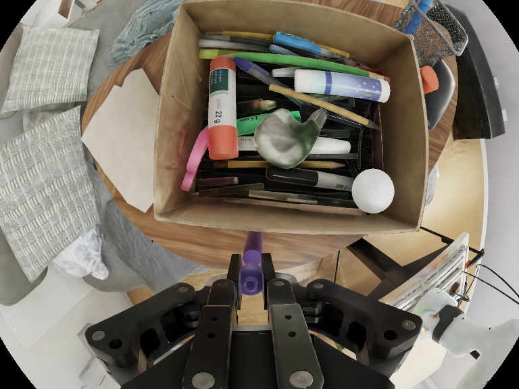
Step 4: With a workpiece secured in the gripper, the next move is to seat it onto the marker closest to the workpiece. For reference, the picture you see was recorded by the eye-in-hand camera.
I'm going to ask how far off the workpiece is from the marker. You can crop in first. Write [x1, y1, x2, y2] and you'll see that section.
[200, 230, 300, 330]
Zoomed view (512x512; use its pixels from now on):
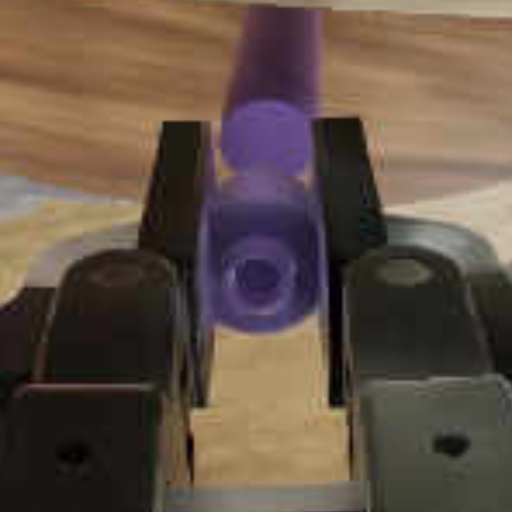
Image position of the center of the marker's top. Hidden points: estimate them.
[267, 143]
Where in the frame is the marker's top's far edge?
[265, 187]
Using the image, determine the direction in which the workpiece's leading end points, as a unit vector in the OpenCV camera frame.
[-0.02, 0.09, 1.00]
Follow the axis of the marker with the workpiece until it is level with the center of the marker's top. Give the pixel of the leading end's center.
[266, 157]
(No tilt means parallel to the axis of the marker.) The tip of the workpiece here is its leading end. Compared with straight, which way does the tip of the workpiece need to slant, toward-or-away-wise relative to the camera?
Toward the camera
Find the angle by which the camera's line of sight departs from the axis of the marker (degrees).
24°
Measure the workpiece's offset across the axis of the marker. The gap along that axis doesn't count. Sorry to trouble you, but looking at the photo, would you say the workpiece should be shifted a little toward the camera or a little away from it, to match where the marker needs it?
toward
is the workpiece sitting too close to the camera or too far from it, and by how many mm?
too far from the camera, 2.4 mm
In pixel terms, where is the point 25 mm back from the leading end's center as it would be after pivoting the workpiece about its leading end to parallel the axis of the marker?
[257, 315]
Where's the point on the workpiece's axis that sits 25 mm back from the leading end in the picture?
[260, 279]
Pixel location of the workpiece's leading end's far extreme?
[260, 271]
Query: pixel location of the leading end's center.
[263, 219]
